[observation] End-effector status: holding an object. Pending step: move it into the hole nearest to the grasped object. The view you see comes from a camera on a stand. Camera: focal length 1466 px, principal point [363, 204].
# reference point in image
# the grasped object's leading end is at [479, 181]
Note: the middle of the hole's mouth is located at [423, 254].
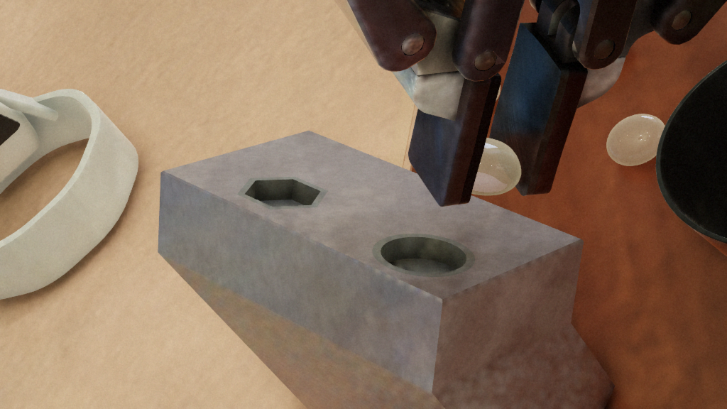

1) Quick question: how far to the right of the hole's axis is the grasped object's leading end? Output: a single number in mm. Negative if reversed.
11.4

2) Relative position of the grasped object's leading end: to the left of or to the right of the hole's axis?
right

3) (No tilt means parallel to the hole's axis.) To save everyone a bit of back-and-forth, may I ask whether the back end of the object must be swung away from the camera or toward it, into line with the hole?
Away

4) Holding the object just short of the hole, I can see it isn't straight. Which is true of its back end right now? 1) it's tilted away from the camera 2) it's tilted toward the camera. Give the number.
2

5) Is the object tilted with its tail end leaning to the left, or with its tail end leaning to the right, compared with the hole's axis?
right

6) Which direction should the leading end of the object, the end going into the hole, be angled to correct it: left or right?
right
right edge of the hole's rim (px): [467, 259]
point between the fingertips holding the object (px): [478, 178]
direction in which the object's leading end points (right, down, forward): [-0.11, 0.86, 0.50]
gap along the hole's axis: 20.8 mm
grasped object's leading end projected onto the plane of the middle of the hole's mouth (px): [469, 258]
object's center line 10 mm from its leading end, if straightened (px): [484, 142]
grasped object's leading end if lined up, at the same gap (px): [432, 177]
